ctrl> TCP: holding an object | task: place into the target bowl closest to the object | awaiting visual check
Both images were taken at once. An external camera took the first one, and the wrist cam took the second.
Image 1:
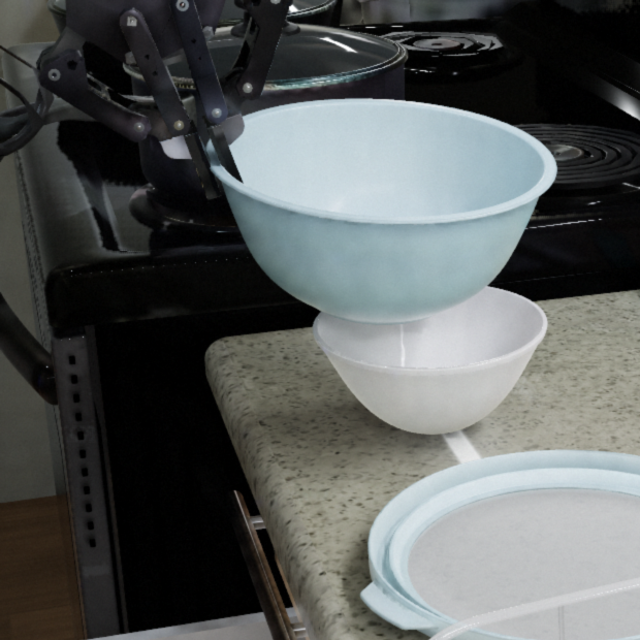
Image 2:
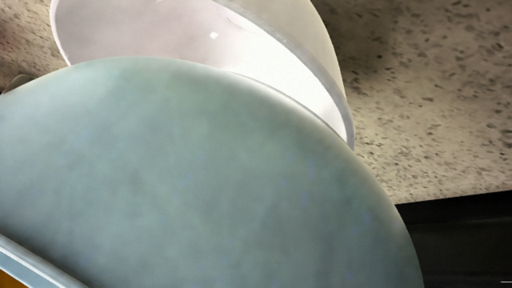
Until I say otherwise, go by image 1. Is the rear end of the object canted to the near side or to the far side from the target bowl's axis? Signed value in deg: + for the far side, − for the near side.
-5
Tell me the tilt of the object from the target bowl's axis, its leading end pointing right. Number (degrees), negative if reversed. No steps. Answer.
-4
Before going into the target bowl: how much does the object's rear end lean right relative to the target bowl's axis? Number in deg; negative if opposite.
+4
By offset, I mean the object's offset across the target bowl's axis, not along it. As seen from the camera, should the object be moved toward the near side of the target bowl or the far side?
near
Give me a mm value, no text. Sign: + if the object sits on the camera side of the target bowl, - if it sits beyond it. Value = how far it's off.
-18.3
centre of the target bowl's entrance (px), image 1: [430, 324]
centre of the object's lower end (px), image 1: [377, 293]
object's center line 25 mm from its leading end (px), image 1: [379, 252]
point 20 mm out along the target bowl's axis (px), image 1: [429, 290]
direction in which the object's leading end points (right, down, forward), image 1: [-0.08, 0.88, 0.47]
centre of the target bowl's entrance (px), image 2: [197, 97]
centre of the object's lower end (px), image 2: [263, 145]
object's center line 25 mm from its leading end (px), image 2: [230, 200]
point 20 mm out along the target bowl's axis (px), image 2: [175, 138]
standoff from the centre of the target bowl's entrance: 12.4 mm
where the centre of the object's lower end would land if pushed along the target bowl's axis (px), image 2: [276, 118]
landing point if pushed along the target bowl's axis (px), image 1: [378, 314]
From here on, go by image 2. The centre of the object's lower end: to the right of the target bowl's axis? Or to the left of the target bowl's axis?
right
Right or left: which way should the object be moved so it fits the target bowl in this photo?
left
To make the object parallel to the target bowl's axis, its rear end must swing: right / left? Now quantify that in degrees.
6° right
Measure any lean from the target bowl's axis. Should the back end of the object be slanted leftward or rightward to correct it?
It should be slanted rightward.
